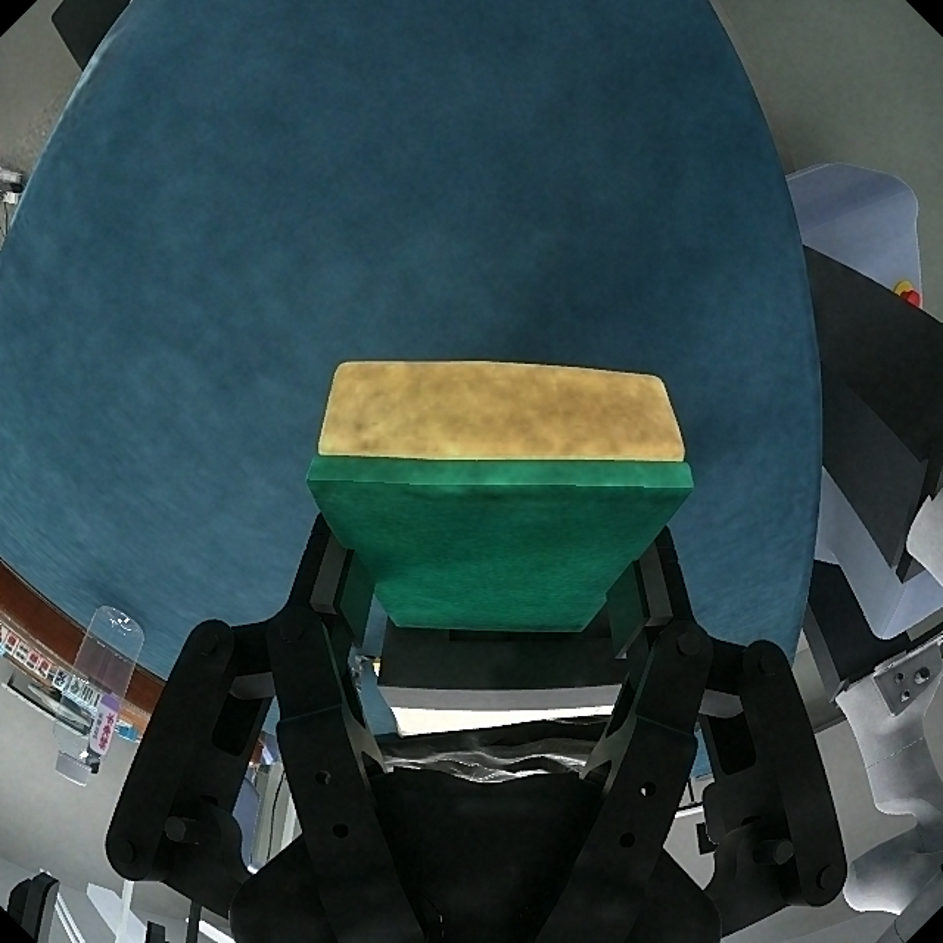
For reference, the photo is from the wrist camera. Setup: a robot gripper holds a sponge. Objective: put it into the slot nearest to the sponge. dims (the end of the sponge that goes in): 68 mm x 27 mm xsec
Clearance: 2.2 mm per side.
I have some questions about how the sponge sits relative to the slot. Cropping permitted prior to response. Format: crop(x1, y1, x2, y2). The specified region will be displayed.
crop(250, 200, 730, 680)
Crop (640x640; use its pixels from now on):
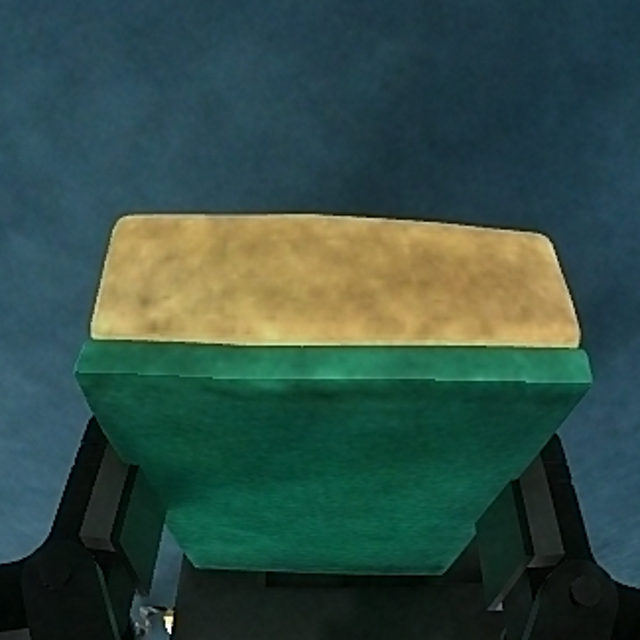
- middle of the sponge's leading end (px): (319, 529)
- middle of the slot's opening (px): (388, 538)
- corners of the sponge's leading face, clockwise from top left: (202, 481), (438, 487), (442, 576), (192, 569)
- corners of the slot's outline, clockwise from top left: (263, 495), (501, 490), (521, 579), (256, 587)
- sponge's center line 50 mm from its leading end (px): (322, 455)
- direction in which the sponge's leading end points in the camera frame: [0.02, 0.55, 0.83]
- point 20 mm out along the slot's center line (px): (395, 497)
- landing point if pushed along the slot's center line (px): (319, 539)
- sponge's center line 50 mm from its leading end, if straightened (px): (317, 400)
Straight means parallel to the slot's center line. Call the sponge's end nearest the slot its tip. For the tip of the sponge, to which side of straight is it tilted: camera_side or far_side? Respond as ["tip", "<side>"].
["tip", "far_side"]
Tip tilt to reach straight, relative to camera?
16° toward the camera.
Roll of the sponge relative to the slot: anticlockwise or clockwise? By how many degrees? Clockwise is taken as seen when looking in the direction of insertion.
clockwise, 1 deg
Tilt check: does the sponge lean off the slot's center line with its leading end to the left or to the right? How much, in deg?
left, 3 deg
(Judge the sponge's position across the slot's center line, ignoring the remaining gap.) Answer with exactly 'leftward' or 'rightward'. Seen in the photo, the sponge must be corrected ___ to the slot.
rightward
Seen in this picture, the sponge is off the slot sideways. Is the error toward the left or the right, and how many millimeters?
Toward the left, 19.5 mm
